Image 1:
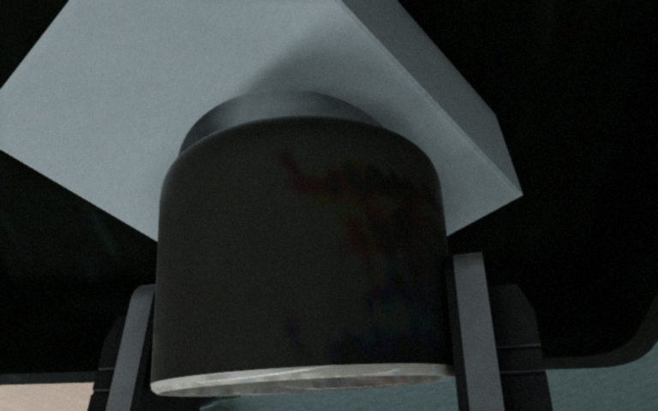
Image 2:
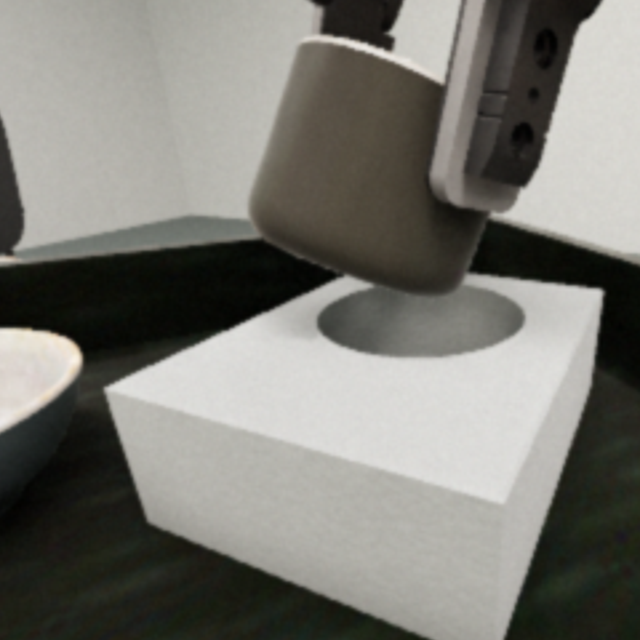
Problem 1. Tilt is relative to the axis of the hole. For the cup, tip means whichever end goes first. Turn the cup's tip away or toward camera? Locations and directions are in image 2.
away

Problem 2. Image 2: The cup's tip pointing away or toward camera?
toward

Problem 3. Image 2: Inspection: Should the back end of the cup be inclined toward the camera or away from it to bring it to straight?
The back end should be inclined 11° toward the camera.

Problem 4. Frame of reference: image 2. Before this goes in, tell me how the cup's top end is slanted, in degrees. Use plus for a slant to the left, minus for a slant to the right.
-23°

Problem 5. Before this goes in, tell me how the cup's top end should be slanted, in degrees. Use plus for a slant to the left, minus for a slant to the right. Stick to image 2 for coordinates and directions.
+23°

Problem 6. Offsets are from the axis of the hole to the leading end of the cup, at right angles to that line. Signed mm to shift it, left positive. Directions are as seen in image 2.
-18.2 mm

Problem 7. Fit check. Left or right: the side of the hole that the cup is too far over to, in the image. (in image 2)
Left

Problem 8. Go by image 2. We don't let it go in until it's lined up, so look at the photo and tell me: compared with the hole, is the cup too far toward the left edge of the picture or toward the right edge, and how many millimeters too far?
Toward the left edge, 18.2 mm

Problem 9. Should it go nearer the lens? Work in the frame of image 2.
No

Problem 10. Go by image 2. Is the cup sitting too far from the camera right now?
No

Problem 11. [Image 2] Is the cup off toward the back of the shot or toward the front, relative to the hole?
Toward the front
